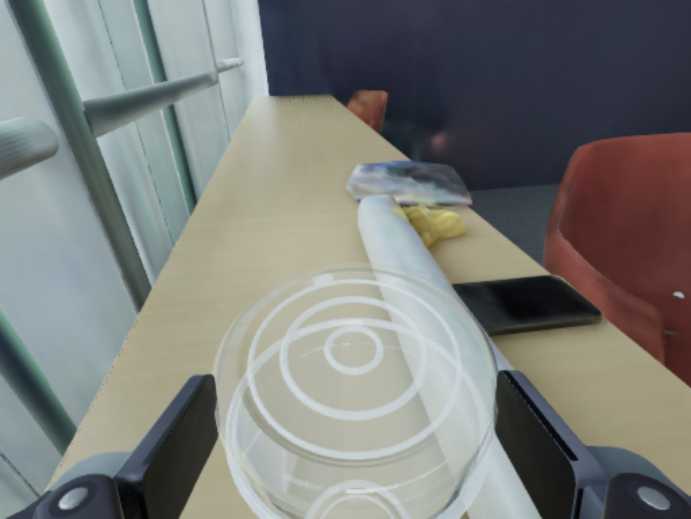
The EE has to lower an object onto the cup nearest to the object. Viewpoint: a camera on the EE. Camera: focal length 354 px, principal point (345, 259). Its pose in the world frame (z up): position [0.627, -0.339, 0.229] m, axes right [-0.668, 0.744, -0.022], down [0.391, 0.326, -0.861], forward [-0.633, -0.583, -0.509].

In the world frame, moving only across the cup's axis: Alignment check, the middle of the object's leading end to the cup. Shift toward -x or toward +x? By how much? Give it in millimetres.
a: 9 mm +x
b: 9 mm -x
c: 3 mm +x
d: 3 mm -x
c
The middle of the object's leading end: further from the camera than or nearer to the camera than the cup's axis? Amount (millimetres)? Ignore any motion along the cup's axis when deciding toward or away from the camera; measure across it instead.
Further, 4 mm
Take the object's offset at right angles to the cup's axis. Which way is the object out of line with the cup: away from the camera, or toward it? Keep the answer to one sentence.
It is out of line away from the camera.
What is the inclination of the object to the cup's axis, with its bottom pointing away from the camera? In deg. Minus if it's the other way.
7
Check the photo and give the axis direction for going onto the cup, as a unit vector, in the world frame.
[0.00, 0.00, -1.00]
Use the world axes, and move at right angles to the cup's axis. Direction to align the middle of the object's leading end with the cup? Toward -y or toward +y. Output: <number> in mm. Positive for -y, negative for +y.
-4
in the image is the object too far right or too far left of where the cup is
too far left
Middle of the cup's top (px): (356, 398)
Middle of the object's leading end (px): (354, 362)
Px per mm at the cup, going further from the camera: 2.3
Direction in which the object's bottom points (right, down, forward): [0.02, 0.79, 0.61]
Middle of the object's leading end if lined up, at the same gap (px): (356, 372)
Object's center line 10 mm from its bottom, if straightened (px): (353, 341)
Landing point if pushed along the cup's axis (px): (354, 388)
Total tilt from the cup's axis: 7°
